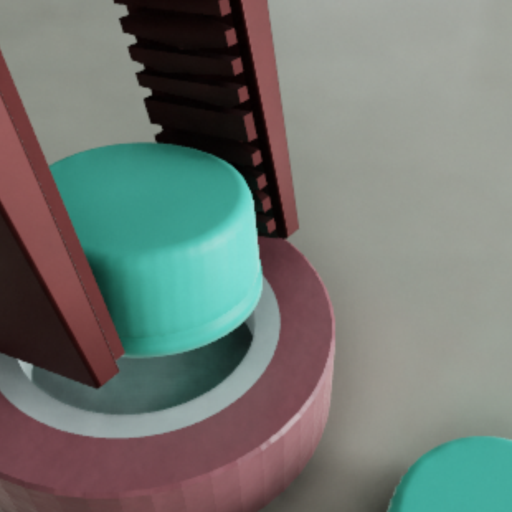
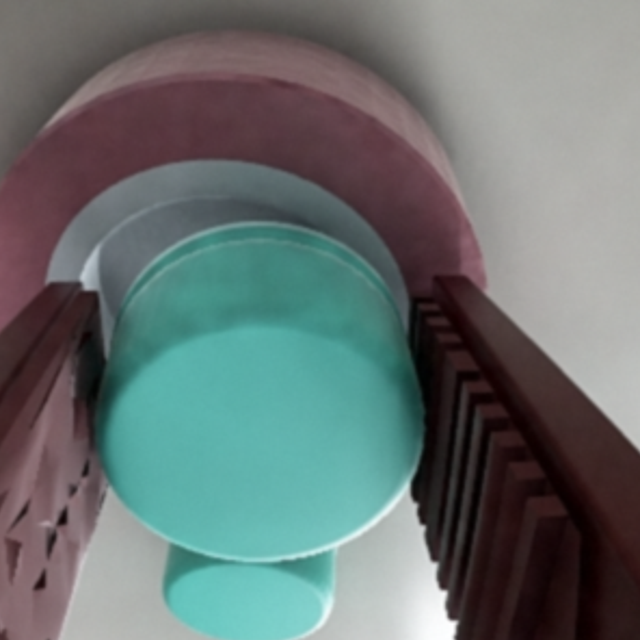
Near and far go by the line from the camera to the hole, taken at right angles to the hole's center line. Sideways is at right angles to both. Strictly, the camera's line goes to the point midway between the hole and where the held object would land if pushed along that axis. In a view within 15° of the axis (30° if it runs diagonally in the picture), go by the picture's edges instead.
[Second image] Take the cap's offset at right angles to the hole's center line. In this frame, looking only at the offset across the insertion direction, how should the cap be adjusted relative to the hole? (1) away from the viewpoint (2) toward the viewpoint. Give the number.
1
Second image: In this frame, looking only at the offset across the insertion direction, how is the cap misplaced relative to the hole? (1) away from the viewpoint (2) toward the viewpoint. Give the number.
2
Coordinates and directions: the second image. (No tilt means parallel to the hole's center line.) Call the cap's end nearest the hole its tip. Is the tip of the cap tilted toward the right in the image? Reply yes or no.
no
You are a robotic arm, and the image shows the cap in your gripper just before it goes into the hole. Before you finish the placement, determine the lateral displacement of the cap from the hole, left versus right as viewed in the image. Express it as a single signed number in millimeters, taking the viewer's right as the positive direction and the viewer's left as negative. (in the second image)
+5 mm
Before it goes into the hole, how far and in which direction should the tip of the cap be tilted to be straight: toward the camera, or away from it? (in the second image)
7° toward the camera
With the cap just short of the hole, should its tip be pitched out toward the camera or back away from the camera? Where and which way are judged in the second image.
Out toward the camera
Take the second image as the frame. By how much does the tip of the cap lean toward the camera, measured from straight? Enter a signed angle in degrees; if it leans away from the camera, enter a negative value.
-7°
